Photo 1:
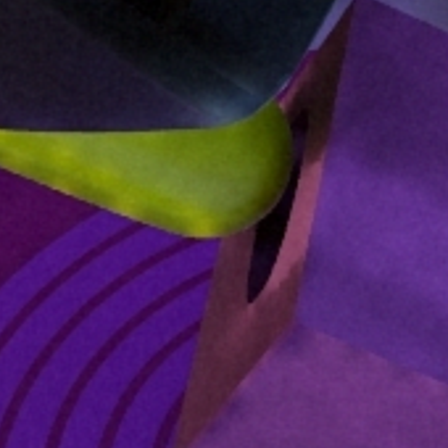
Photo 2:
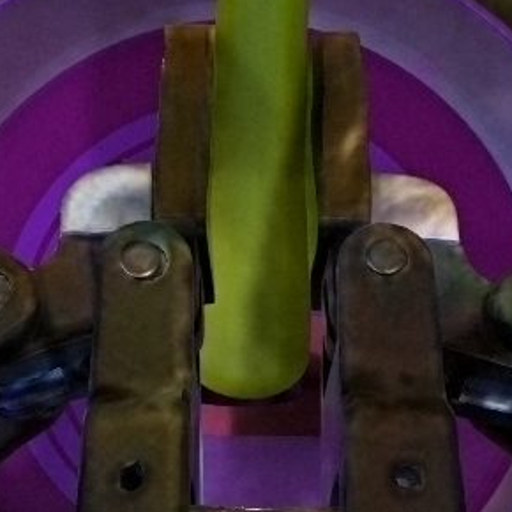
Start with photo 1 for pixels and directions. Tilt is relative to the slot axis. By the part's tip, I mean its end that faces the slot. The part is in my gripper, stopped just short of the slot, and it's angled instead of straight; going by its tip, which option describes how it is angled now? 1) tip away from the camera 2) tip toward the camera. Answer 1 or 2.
2
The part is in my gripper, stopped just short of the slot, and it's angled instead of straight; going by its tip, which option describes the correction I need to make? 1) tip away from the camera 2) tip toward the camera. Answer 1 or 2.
1
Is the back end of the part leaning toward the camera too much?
No
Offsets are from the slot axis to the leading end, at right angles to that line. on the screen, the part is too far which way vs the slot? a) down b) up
b
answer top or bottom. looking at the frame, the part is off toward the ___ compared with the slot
top
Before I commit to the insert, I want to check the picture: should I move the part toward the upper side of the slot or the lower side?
Move it toward the lower side in the picture.
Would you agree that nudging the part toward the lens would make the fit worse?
Yes
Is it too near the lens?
Yes
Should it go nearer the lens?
No
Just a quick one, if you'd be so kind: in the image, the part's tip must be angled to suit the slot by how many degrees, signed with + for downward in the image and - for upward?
+4.0°
